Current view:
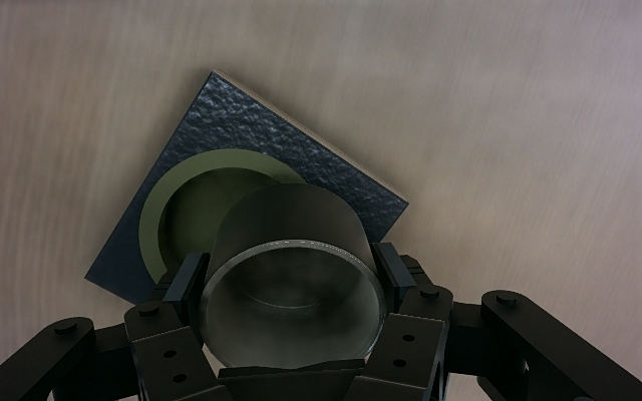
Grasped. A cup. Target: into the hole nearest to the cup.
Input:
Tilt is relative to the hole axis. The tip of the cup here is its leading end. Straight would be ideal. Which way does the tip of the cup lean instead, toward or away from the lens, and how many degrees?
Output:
Toward the lens, 10.2°

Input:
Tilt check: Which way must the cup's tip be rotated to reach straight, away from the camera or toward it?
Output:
The tip must be rotated 10.2° away from the camera.

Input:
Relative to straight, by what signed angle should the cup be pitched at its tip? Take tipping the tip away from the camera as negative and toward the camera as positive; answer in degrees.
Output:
-10.2°

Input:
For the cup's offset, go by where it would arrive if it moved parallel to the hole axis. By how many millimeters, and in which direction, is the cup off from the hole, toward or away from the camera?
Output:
3.5 mm toward the camera

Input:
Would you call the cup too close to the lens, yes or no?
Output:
Yes

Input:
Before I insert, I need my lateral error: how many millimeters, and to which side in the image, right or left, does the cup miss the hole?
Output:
21.4 mm, right

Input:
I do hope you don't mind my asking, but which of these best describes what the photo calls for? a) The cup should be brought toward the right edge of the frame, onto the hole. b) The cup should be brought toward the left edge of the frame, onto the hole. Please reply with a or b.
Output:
b

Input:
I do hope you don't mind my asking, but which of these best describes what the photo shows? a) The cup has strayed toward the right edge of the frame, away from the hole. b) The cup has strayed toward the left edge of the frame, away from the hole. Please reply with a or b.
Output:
a
